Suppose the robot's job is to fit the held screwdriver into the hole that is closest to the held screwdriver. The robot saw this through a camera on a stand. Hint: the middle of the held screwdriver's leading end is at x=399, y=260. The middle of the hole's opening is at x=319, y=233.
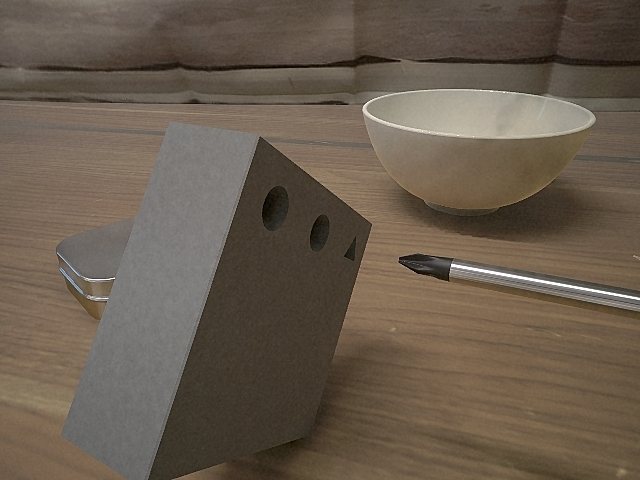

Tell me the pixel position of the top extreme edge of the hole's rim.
x=324, y=214

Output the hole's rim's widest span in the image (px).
39

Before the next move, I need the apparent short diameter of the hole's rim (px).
18

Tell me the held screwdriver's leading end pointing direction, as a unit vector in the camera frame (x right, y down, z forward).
[-0.86, -0.16, 0.48]

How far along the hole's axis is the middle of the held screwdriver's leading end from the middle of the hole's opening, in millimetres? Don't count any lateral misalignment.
24 mm

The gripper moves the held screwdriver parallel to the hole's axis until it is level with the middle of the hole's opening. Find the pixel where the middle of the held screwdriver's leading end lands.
x=320, y=240

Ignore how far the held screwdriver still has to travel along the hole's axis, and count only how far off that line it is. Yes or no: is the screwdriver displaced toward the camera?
No

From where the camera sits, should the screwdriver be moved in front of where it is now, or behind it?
in front

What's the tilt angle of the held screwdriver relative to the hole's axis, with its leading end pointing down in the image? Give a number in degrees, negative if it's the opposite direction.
3

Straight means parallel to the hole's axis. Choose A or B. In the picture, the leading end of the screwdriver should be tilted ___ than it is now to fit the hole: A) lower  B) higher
B

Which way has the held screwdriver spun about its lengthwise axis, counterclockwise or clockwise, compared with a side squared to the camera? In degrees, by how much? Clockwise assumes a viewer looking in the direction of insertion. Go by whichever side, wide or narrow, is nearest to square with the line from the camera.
9 degrees clockwise

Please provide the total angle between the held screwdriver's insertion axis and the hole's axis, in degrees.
4
